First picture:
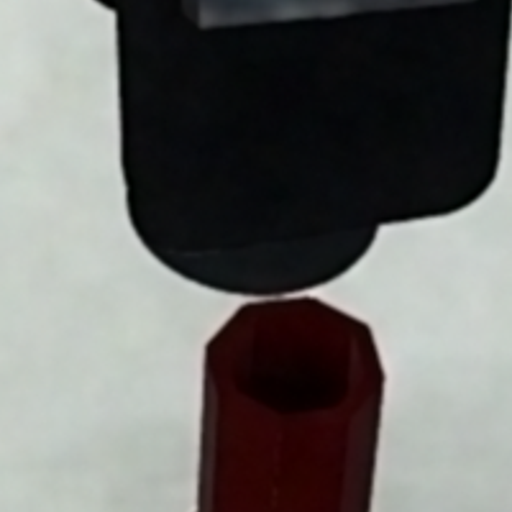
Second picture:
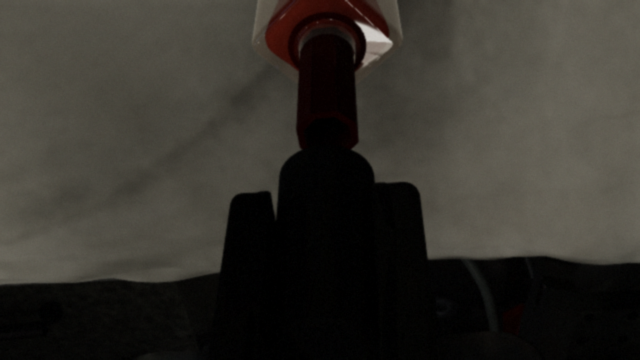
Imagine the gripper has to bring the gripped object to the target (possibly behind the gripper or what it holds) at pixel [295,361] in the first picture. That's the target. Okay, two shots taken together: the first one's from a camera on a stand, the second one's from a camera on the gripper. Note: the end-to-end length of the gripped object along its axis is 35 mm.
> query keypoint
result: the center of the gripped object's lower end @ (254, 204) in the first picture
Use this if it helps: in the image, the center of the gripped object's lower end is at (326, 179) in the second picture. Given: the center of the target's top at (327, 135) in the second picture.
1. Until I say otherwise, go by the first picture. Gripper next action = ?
Shift the gripped object 0.0035 m right. Then guide it straight on.
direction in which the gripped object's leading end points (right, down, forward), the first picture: [-0.11, 0.60, 0.79]
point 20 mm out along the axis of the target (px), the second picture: (328, 209)
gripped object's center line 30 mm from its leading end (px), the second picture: (327, 325)
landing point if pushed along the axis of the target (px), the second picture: (326, 121)
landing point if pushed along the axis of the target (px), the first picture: (244, 365)
